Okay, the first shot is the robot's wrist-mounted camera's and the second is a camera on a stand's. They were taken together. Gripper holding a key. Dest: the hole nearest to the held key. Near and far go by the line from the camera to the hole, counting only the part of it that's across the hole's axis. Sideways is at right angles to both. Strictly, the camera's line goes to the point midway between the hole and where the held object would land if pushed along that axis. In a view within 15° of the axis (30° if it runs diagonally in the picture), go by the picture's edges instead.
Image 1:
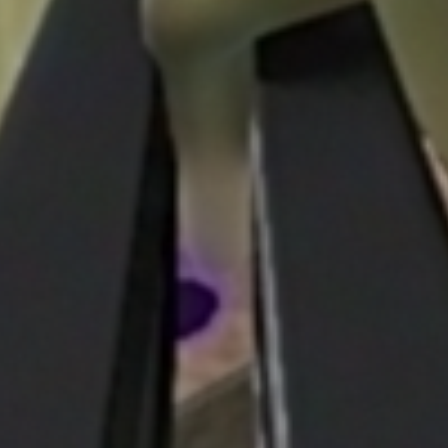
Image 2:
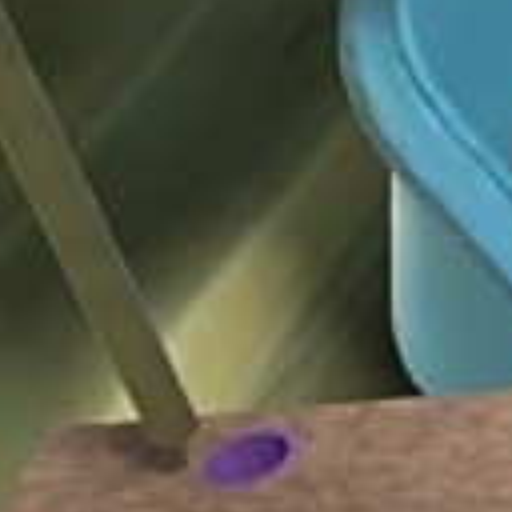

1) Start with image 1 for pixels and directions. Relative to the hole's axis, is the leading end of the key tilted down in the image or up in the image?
Down
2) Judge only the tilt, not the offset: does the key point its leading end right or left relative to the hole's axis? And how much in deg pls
Left, 1°
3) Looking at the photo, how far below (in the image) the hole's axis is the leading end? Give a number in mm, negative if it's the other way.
-3
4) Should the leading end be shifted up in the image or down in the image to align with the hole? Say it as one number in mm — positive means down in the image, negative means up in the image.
+3
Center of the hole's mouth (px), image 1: (172, 295)
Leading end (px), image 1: (219, 244)
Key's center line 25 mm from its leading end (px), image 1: (218, 189)
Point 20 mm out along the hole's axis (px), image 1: (160, 274)
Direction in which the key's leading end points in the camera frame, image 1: [0.02, 0.28, 0.96]
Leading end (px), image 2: (175, 431)
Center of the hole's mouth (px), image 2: (248, 458)
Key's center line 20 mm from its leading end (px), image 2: (73, 227)
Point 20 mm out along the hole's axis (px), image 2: (163, 254)
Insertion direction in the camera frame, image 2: [0.24, 0.75, 0.61]
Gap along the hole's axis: 4 mm
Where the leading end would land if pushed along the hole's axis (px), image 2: (192, 470)
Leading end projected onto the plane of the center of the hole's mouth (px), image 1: (220, 249)
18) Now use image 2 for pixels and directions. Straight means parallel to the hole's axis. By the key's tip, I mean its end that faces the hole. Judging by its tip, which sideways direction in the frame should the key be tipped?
Left
